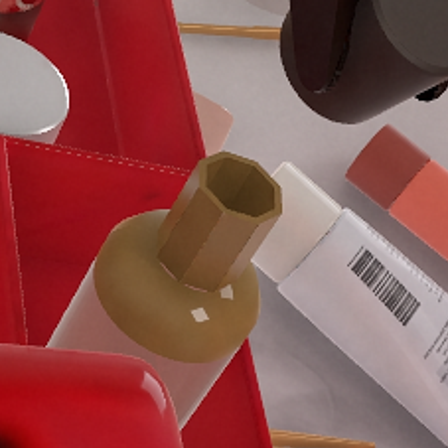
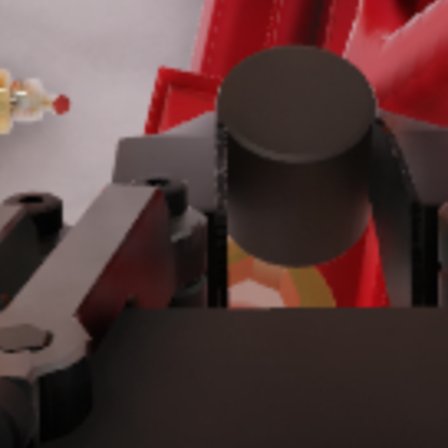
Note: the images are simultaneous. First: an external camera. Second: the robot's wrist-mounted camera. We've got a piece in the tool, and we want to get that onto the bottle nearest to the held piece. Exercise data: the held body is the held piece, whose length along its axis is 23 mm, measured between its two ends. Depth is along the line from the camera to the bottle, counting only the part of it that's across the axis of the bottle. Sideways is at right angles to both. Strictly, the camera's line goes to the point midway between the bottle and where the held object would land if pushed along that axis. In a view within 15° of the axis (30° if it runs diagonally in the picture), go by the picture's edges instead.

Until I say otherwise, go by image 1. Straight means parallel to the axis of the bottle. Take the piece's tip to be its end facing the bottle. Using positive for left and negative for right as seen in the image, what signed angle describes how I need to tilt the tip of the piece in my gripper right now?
-19°
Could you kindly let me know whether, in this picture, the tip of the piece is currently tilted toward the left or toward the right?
The tip is tilted toward the left.
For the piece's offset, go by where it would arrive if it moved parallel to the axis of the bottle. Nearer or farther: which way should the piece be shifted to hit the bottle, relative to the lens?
Farther
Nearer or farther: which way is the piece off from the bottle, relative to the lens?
Nearer
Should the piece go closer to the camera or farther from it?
Farther
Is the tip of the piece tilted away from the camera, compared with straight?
Yes
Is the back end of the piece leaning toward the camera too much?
Yes
